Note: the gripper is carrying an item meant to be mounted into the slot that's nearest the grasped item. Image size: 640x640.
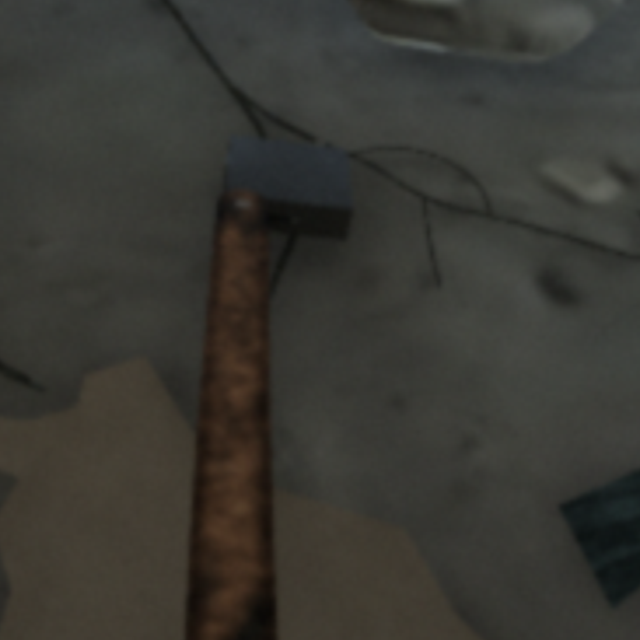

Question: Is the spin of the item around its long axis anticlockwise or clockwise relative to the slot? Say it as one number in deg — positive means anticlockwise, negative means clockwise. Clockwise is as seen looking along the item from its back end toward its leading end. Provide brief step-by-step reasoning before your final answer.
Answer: Across its leading end, its midline runs from x=227, y=190 to x=260, y=193
Matched to the slot, that would run from x=227, y=189 to x=260, y=194
So it's rolled about 2° anticlockwise
=> 2

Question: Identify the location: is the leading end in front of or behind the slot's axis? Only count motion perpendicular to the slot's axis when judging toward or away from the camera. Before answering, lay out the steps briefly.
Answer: Leading end at x=243, y=191, slot at x=266, y=216
Gap along the axis ≈ 2.0 mm
Pushed straight in, it lands at x=244, y=187
Its miss has a component of 28.9 px toward the viewer
Scale that way ≈ 3.52 px/mm
Offset = 28.9 / 3.52 = 8.2 mm
=> in front

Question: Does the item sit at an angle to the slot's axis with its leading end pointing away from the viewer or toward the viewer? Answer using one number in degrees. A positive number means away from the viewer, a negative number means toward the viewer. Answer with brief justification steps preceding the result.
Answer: Leading end at x=243, y=191
50 mm back along its center line: x=238, y=305
If it were straight, that would be at x=238, y=328
The difference has a component of 22.3 px toward the viewer
At about 3.98 px/mm, that's 22.3 / 3.98 = 5.6 mm
Its back end leans asin(5.6 / 50) = 6° that way, so its leading end points away from the viewer
=> 6

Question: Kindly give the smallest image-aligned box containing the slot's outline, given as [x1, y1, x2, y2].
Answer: [239, 210, 292, 223]

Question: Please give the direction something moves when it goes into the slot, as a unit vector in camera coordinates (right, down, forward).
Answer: [-0.13, -0.48, 0.87]

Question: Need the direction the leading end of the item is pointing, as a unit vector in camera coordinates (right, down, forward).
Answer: [-0.15, -0.38, 0.91]

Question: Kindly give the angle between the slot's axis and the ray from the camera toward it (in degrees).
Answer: 34

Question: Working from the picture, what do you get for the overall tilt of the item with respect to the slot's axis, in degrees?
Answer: 6
